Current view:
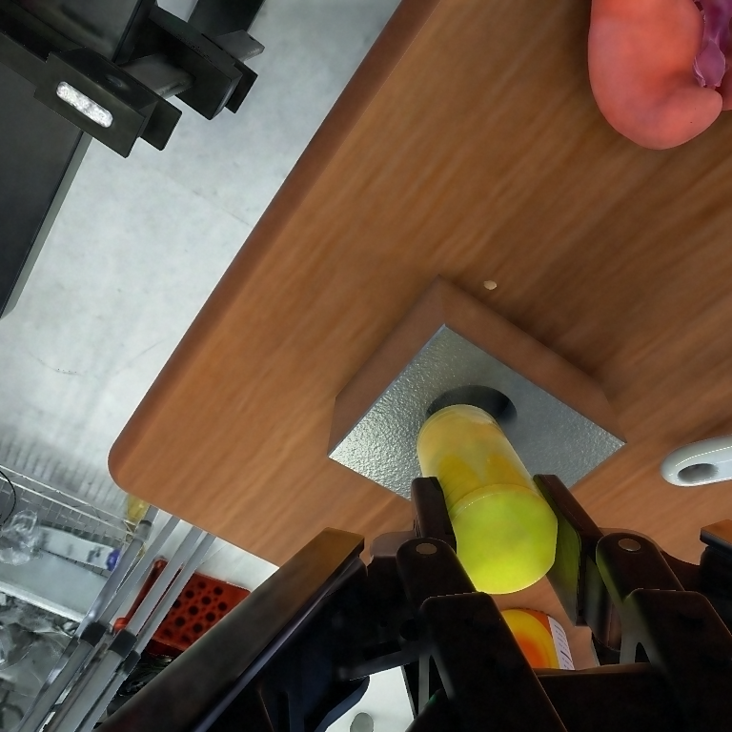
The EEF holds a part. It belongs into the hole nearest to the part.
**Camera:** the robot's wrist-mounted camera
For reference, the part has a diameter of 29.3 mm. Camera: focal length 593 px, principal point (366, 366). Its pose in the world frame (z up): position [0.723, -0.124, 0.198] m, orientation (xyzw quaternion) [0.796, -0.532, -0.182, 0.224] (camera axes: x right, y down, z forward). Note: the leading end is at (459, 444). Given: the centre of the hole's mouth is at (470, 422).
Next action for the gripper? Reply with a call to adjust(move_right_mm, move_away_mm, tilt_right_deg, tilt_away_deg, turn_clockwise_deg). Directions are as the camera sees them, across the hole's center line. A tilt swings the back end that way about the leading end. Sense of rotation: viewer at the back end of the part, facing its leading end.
adjust(4.8, -4.3, -7, 16, 0)

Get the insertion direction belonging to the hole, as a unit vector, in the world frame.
[0.00, 0.00, -1.00]

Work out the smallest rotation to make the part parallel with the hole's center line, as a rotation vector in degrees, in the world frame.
[2, -17, 0]

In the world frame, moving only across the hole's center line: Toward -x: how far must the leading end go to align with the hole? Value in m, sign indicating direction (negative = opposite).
-0.006
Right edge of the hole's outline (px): (517, 417)
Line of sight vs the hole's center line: 39 deg
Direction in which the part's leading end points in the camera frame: [-0.03, -0.28, 0.96]
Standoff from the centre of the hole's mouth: 0.005 m
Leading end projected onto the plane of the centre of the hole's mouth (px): (457, 433)
